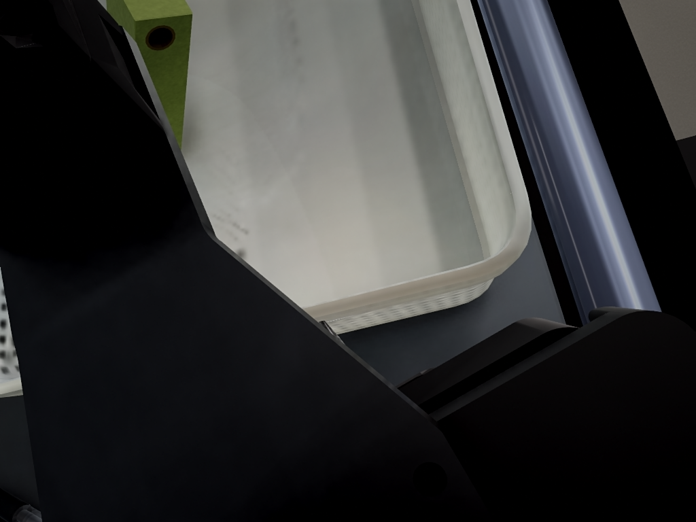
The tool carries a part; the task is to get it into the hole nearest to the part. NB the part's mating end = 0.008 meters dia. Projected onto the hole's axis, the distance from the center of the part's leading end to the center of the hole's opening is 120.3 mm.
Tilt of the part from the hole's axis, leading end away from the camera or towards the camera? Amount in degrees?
0 deg

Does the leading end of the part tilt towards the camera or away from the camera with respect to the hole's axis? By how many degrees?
0 deg

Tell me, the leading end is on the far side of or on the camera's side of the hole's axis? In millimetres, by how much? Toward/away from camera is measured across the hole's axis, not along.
far side, 2 mm

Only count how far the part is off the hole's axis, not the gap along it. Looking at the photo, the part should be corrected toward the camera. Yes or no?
Yes

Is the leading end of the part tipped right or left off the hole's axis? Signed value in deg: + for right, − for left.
1

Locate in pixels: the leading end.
[321, 320]

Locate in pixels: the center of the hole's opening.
[160, 38]

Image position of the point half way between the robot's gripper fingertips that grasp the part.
[411, 488]

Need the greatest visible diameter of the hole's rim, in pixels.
25 px

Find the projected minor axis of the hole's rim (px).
19 px

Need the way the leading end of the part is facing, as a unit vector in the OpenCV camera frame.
[-0.46, -0.81, 0.35]

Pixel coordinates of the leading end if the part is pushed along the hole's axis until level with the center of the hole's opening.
[163, 41]

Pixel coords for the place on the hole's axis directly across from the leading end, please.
[319, 319]

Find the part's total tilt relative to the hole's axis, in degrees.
2 deg
